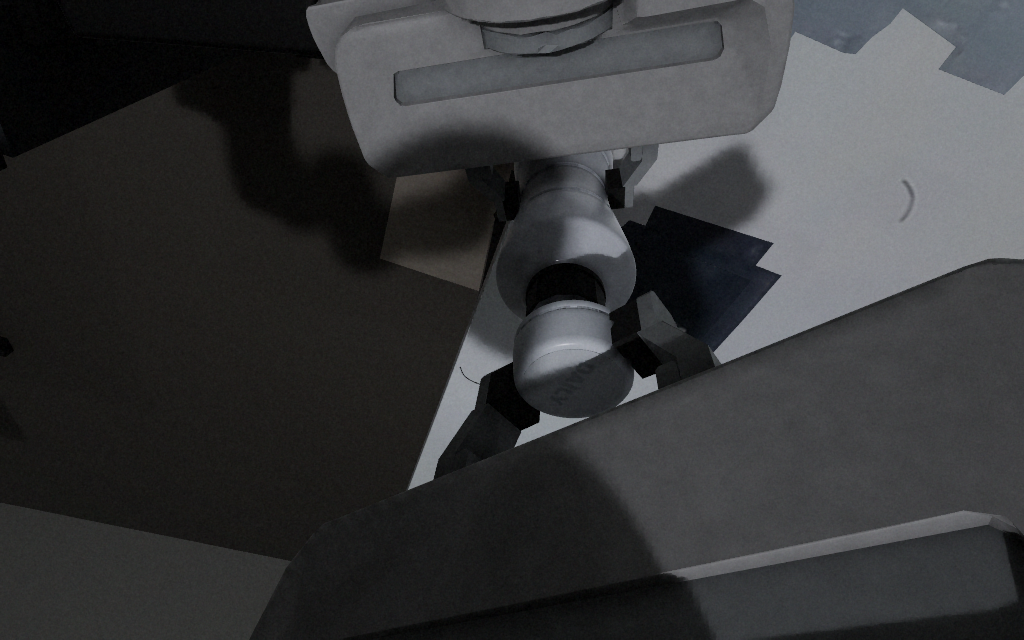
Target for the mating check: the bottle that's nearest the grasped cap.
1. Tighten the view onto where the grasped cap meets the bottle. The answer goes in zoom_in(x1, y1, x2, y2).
zoom_in(420, 190, 740, 510)
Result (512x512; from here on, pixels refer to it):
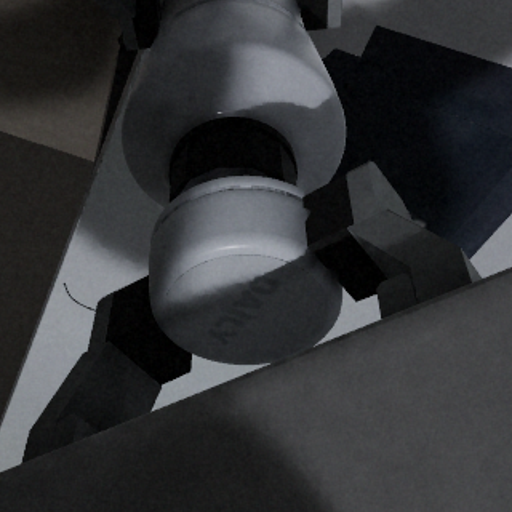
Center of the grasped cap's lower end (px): [243, 246]
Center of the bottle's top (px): [232, 213]
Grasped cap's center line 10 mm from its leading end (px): [244, 279]
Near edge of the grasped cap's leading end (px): [241, 174]
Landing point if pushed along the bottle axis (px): [240, 159]

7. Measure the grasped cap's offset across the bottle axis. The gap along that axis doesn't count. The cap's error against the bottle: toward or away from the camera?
Toward

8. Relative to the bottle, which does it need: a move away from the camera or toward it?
away

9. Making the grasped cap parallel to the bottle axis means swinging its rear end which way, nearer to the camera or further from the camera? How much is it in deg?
0.5° nearer

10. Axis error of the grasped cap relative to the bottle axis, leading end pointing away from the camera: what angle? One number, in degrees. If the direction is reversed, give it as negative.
-0.5
